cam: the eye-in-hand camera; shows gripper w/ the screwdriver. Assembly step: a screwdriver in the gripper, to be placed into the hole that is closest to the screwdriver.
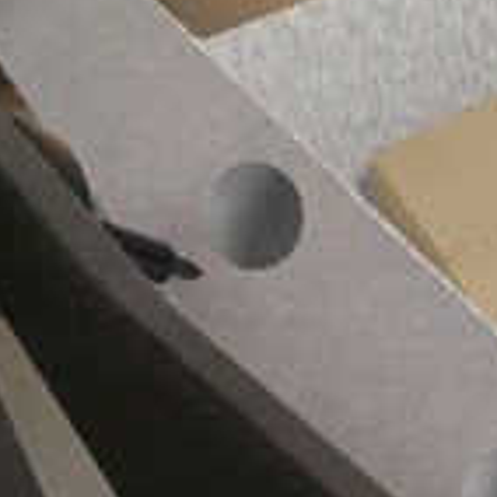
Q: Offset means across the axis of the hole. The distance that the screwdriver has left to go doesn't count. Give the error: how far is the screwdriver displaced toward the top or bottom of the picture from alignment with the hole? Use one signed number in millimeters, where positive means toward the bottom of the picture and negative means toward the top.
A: +7.0 mm
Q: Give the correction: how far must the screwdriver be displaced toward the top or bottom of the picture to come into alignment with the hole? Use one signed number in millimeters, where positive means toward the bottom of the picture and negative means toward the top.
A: -7.0 mm
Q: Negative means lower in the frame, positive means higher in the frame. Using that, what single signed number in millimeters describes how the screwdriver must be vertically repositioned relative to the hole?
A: +7.0 mm
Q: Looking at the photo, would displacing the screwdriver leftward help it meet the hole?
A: No
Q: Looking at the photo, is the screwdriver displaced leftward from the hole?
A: Yes
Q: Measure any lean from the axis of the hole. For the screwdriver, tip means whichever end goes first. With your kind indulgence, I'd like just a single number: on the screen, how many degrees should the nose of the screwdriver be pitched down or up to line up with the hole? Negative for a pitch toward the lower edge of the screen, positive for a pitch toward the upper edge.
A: -5°
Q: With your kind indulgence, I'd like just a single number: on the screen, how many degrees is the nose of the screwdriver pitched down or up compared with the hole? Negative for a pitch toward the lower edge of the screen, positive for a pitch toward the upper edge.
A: +5°
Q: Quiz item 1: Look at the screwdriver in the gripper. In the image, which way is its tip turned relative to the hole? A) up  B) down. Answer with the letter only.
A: A
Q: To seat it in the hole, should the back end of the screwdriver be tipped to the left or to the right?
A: right
